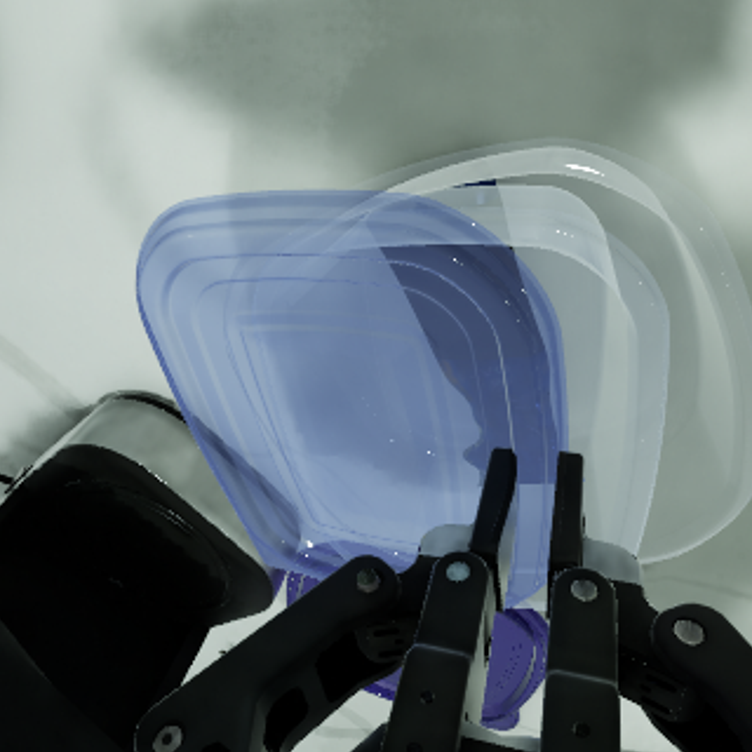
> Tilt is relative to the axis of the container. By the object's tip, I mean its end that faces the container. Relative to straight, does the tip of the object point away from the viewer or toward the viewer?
toward
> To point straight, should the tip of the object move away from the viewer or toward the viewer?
away
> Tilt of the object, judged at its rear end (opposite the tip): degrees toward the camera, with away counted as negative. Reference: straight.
-4.5°
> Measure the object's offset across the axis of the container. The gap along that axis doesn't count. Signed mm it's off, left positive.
28 mm
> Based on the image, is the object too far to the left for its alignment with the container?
Yes
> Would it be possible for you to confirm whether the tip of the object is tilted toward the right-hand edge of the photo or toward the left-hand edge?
It is tilted toward the right-hand edge.
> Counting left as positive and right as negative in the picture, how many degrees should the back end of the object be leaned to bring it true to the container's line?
-1.6°
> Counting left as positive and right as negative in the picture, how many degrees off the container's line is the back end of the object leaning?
1.6°
